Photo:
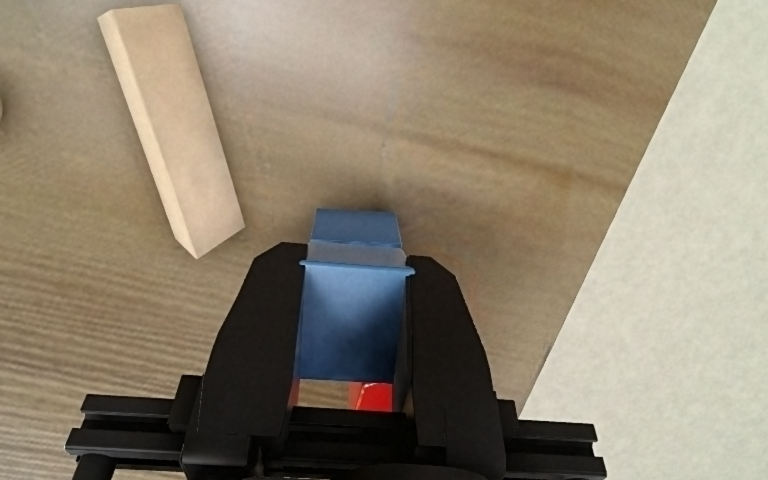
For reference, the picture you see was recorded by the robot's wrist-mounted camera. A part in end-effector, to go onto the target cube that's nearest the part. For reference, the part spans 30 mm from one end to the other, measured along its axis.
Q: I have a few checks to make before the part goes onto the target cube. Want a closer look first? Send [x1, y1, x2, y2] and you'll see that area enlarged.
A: [210, 160, 470, 420]
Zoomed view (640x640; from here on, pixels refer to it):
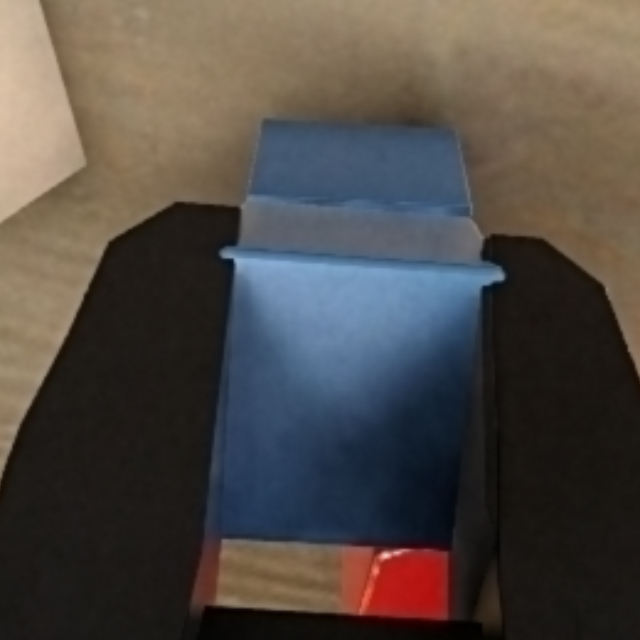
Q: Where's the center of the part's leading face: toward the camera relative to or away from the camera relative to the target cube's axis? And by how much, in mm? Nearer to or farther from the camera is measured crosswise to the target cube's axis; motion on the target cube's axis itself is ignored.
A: Toward, 6.8 mm
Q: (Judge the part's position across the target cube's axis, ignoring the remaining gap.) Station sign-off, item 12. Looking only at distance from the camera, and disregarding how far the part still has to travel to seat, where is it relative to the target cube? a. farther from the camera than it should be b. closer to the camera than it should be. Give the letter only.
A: b
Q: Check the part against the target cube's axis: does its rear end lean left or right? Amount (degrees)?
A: Right, 1°
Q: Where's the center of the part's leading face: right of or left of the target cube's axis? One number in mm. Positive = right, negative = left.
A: -0.5
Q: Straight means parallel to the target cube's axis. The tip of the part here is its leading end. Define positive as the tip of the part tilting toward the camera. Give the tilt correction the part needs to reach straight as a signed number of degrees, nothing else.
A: 15
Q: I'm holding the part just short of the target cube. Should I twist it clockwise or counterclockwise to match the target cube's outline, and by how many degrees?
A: Counterclockwise, 2 degrees.
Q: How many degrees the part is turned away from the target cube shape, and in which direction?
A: 2° clockwise
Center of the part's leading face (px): (349, 327)
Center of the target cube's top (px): (353, 303)
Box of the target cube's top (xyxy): [240, 194, 473, 404]
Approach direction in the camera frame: [-0.05, -0.40, 0.91]
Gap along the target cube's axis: 18.3 mm
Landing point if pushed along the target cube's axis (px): (350, 257)
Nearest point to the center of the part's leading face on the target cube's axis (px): (353, 376)
